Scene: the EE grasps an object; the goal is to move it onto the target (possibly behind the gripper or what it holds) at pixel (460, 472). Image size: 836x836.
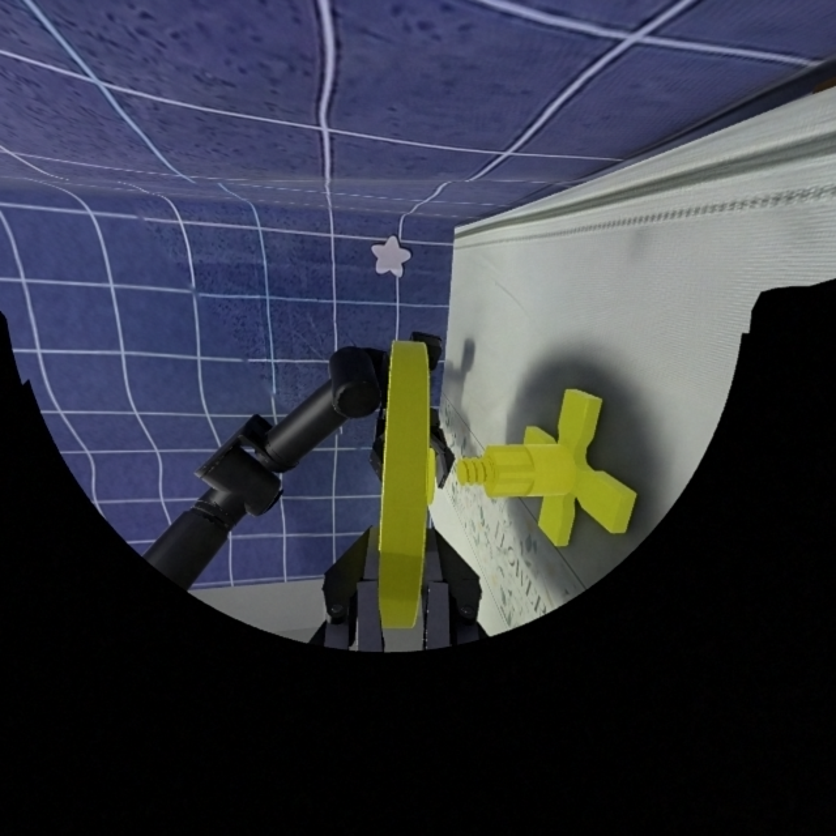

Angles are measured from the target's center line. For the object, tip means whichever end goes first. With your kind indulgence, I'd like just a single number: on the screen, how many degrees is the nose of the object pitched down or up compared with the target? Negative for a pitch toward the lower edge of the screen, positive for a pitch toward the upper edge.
-4°
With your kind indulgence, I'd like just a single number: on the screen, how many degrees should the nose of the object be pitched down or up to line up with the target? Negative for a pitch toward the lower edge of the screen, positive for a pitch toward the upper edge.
+4°
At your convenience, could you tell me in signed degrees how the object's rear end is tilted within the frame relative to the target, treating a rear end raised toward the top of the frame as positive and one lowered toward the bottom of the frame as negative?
+4°
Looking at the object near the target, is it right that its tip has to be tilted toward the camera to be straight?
No
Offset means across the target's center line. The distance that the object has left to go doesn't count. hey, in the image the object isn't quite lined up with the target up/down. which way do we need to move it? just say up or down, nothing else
up
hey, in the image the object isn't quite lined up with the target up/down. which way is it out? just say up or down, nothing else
down
